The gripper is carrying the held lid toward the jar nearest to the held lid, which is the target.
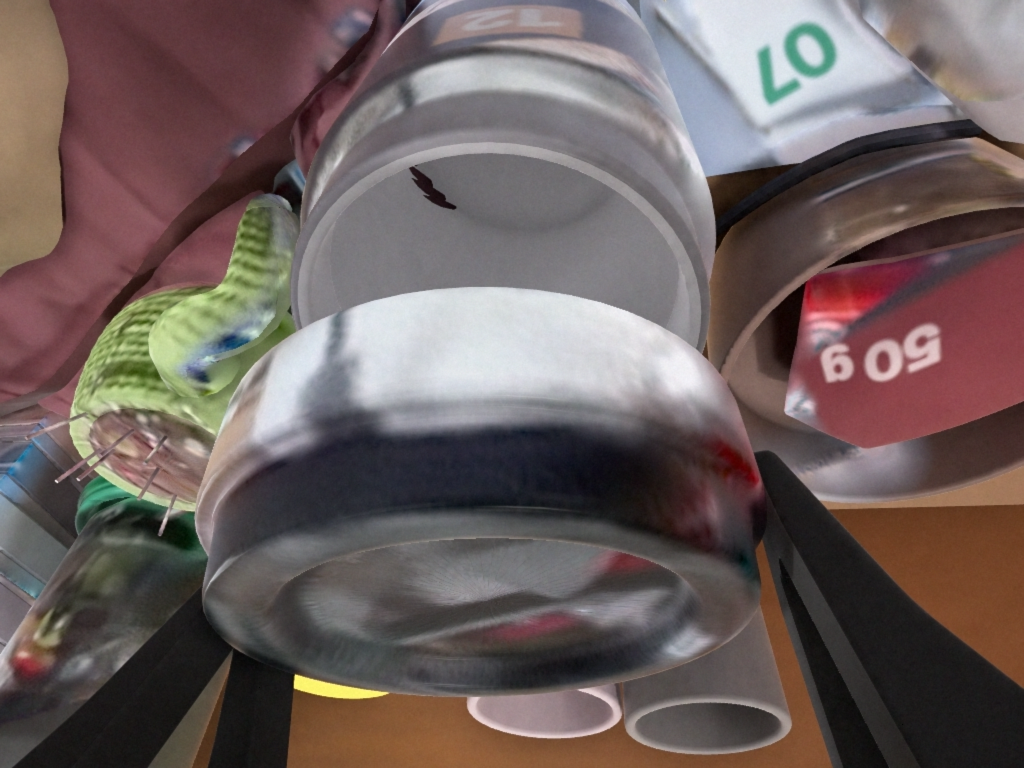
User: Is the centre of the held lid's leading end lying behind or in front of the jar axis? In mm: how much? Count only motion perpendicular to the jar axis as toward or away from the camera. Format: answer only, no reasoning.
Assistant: behind, 8.0 mm
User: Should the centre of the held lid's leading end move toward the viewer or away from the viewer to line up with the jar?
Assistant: toward
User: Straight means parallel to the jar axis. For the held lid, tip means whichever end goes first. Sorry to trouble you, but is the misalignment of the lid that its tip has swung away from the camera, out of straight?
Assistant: No
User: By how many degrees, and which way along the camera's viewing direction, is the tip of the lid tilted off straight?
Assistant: 6° toward the camera
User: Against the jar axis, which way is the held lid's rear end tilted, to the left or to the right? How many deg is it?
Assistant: right, 5 deg
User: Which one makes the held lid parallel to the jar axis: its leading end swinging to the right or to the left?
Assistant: right
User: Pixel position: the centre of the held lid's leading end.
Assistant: [486, 469]
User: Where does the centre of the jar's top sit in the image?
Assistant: [497, 338]
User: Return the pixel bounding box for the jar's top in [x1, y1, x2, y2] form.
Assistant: [287, 135, 712, 468]
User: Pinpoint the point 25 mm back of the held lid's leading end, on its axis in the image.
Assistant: [486, 614]
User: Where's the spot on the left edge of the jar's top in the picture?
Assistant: [288, 314]
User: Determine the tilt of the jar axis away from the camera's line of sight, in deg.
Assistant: 40 deg
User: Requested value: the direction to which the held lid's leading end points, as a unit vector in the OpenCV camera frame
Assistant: [-0.03, -0.77, 0.64]
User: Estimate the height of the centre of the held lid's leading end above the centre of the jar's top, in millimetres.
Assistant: 25.8 mm
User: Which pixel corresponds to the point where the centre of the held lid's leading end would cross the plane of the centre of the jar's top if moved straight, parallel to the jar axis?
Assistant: [498, 369]
